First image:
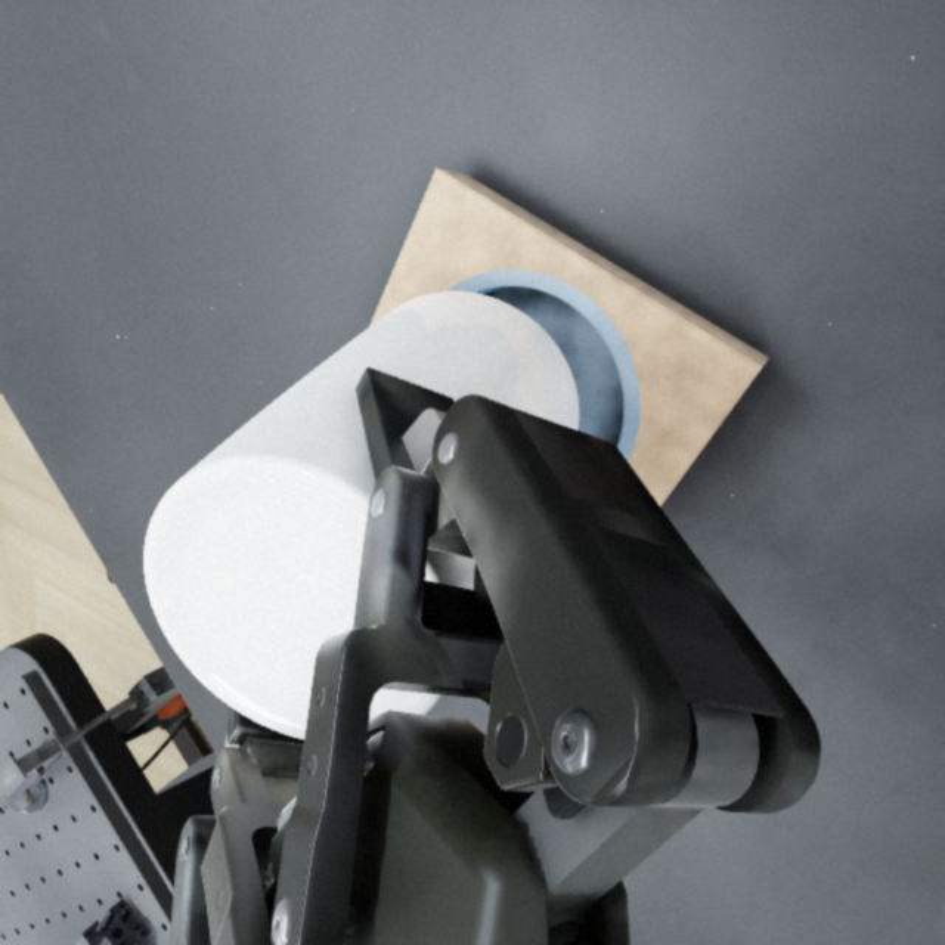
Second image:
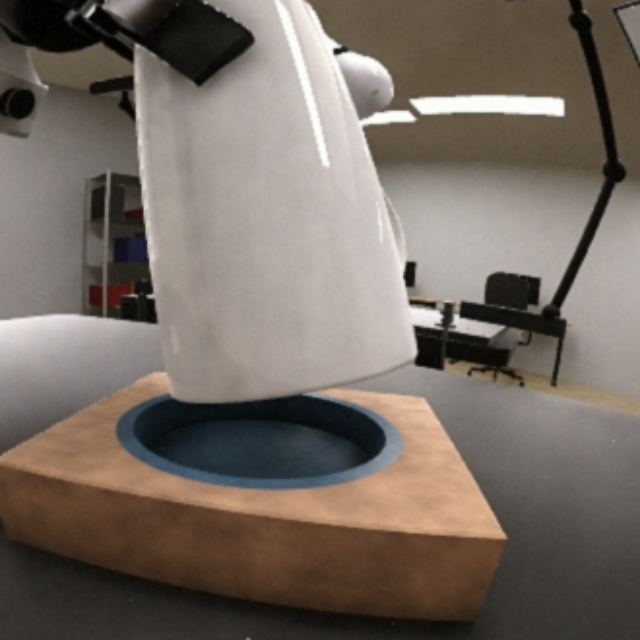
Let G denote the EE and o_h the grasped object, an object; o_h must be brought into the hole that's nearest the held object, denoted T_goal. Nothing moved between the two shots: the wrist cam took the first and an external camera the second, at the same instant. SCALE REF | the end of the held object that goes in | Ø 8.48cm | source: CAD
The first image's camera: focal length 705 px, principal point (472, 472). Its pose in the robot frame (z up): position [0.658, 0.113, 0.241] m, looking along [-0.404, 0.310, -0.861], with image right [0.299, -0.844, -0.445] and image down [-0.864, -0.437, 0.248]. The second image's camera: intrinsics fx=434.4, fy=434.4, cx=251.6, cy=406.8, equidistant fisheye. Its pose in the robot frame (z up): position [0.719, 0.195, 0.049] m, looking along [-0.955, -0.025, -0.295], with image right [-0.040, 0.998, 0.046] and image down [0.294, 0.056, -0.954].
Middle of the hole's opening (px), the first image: (509, 405)
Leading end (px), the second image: (293, 370)
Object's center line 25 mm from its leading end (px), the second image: (280, 298)
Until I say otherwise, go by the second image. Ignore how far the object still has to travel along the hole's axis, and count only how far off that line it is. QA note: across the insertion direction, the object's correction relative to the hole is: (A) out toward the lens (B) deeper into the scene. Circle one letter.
A
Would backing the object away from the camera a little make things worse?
Yes
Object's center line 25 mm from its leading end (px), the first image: (441, 434)
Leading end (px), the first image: (461, 410)
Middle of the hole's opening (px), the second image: (260, 422)
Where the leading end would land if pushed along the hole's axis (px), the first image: (483, 402)
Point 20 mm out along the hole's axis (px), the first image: (487, 414)
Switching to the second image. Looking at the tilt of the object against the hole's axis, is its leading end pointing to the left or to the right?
Right
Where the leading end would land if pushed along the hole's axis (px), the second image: (289, 420)
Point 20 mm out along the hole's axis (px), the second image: (263, 365)
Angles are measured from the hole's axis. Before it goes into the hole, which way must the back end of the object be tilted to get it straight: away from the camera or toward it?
The back end must be tilted 4° toward the camera.
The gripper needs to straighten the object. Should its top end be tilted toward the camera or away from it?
toward
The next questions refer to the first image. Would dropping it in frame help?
Yes
